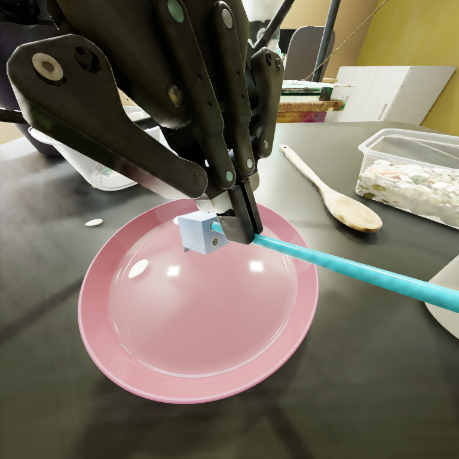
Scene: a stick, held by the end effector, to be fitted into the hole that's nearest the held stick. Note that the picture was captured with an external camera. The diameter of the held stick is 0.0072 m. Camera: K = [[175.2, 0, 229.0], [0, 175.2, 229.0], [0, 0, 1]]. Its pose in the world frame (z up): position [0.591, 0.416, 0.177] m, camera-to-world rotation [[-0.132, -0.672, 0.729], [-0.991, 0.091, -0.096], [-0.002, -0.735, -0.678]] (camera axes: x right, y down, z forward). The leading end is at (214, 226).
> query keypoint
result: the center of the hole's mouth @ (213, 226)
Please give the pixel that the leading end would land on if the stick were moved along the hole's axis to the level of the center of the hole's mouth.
(210, 225)
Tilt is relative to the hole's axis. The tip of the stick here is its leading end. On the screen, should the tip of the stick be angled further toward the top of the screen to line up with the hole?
No
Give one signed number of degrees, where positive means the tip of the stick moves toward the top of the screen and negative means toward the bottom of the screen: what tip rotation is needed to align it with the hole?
-4.0
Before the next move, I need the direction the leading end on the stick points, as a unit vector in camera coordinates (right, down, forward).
[-0.72, -0.22, 0.66]
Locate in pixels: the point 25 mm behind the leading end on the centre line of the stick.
(237, 233)
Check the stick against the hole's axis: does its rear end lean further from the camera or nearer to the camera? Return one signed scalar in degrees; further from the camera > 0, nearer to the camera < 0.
-0.5
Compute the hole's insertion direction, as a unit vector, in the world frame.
[0.68, 0.66, -0.33]
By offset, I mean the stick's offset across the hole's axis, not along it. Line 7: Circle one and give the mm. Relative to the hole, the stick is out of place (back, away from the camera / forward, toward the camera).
Forward, toward the camera, 3.0 mm
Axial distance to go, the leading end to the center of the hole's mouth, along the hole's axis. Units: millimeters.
3.7 mm
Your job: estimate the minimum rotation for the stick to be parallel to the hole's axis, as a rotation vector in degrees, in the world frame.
[-1, 3, 3]
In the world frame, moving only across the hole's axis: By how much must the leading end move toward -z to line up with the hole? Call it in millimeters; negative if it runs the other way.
1.9
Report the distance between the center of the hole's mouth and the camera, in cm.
14.8 cm
